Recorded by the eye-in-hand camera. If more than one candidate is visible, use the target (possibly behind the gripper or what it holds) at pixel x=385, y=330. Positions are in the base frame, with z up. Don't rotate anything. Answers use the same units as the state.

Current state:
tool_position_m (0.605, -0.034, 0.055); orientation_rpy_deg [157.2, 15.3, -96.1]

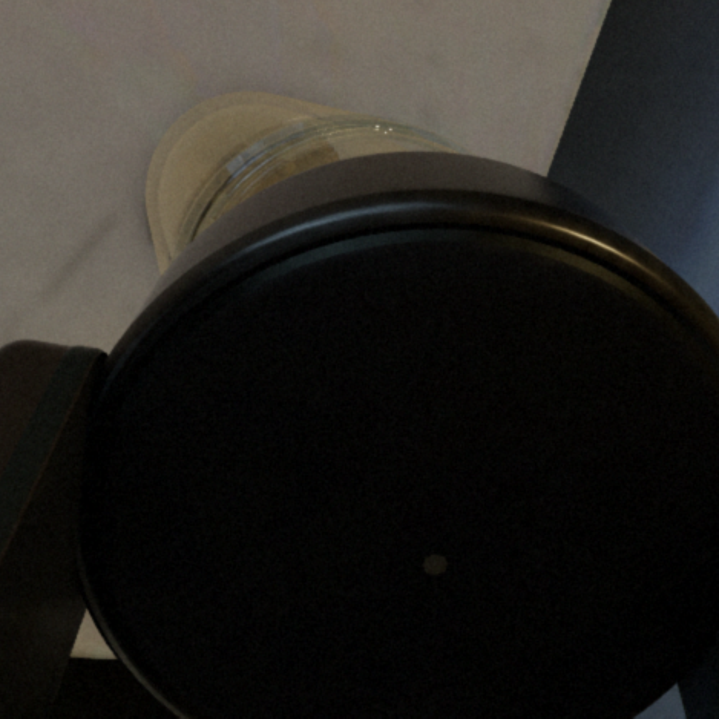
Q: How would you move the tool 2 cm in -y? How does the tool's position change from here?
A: (0.000, -0.020, 0.000)
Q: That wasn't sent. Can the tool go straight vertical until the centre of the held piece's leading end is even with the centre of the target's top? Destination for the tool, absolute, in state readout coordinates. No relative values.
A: (0.605, -0.034, 0.027)
